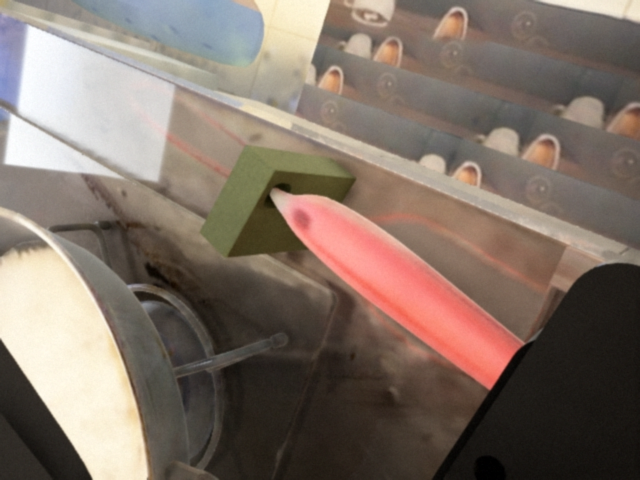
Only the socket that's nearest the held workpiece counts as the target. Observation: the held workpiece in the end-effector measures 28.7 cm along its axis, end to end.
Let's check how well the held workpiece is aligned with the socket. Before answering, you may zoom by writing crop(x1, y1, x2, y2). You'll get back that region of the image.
crop(210, 140, 320, 250)
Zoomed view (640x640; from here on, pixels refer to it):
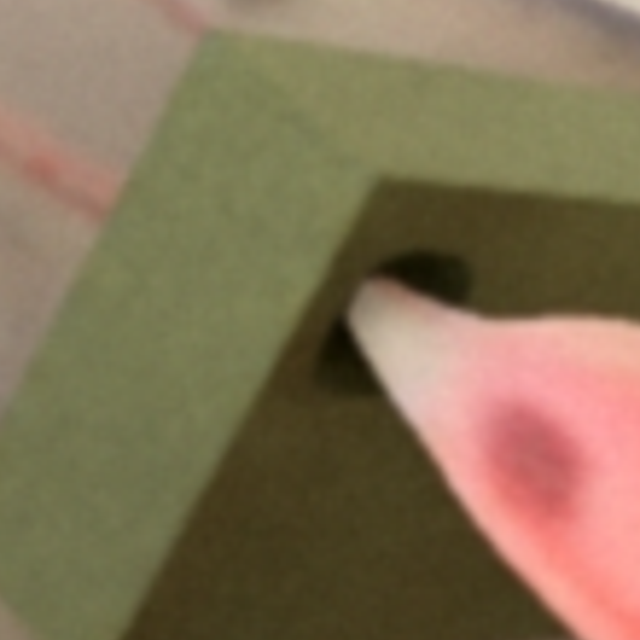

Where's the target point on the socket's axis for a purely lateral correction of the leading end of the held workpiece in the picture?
[404, 334]

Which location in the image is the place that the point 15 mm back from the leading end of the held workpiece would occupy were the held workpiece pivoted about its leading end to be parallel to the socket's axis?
[509, 425]

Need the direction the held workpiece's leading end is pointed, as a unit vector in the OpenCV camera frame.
[-0.67, -0.52, 0.54]

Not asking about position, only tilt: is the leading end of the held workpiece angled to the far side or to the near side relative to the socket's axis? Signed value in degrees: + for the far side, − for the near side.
9

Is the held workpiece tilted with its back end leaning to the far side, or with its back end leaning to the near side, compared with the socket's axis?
near side

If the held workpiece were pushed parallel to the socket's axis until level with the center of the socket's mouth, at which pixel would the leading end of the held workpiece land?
[360, 294]

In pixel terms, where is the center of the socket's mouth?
[394, 325]

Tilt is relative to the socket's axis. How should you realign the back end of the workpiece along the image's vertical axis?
Tilt it down

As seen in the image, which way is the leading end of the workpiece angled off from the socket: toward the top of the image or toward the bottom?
bottom

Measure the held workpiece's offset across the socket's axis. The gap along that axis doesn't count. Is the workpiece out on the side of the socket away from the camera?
No

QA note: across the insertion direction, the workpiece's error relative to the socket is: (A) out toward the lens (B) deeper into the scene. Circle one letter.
A

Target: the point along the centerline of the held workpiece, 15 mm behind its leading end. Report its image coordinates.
[504, 405]

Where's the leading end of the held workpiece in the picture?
[371, 304]
